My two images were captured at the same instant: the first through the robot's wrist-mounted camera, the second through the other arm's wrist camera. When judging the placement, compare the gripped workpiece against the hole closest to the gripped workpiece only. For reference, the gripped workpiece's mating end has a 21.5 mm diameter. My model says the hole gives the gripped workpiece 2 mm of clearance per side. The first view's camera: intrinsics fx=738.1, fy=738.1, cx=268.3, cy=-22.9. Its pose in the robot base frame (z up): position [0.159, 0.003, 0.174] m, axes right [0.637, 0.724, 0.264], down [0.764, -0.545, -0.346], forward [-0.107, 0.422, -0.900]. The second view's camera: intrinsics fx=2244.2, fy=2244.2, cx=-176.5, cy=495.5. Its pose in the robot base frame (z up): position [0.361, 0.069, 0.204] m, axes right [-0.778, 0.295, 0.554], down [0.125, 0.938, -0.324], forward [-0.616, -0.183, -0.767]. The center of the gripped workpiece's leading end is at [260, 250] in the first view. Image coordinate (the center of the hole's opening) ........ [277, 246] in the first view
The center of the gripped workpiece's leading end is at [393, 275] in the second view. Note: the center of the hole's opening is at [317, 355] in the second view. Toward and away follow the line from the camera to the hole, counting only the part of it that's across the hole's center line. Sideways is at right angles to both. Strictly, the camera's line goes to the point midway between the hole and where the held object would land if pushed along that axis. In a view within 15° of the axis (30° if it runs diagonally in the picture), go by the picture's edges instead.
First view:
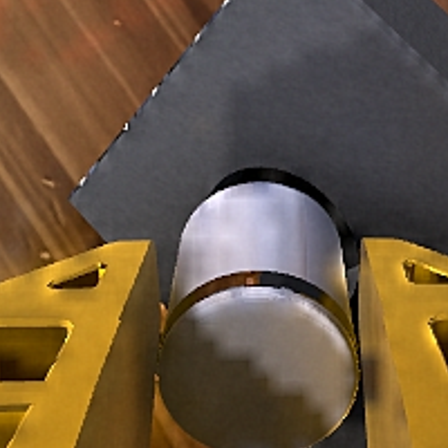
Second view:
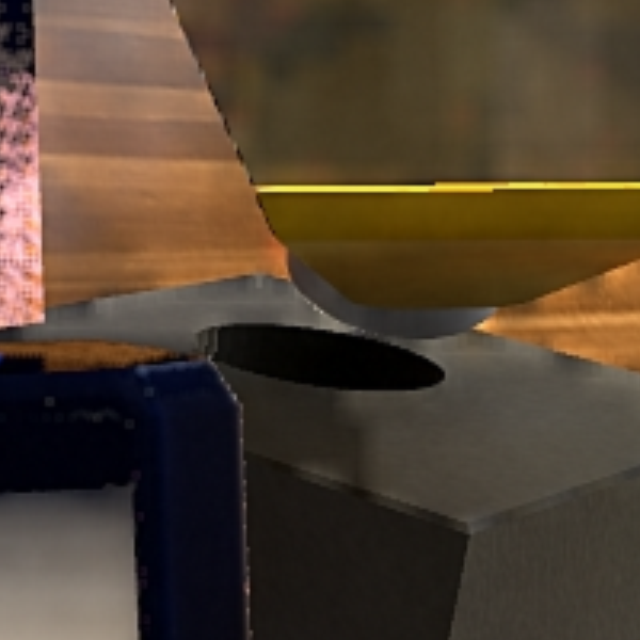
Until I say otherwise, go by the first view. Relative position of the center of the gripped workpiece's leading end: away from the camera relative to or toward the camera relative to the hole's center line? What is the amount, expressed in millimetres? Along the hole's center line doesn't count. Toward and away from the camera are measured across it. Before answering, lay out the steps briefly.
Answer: The first view: leading end at [260, 250], hole at [277, 246]
The second view: leading end at [393, 275], hole at [317, 355]
Let g be the gap along the axis, d the offset away from the first view's camera, and s the offset to the right in the first view
s ≈ -1.5 mm
In the first view it looks 1.8 mm out along the axis: 0.66 g + 0.75 d + 0.01 s = 1.8
In the second view it looks 9.0 mm out along the axis: 0.97 g + 0.09 d - 0.21 s = 9.0
Solving: g = 9.5 mm, d = -5.9 mm
Final answer: Toward, 5.9 mm

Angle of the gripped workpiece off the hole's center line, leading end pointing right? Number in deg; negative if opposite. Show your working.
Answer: Leading end at [260, 250]
20 mm back along its center line: [258, 366]
If it were straight, that would be at [182, 350]
The difference has a component of 70.2 px right
At about 9.45 px/mm, that's 70.2 / 9.45 = 7.4 mm
Its tail end leans asin(7.4 / 20) = 22° that way, so its leading end points left
Final answer: -22
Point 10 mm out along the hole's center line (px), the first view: [247, 286]
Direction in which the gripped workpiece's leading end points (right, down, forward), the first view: [0.00, -0.28, 0.96]
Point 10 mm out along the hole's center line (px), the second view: [333, 259]
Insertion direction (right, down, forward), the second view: [-0.10, 0.95, 0.31]
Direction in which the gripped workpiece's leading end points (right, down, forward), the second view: [-0.02, 0.73, 0.68]
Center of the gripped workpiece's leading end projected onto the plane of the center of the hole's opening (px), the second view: [377, 367]
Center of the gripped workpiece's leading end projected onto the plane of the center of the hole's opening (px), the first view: [288, 214]
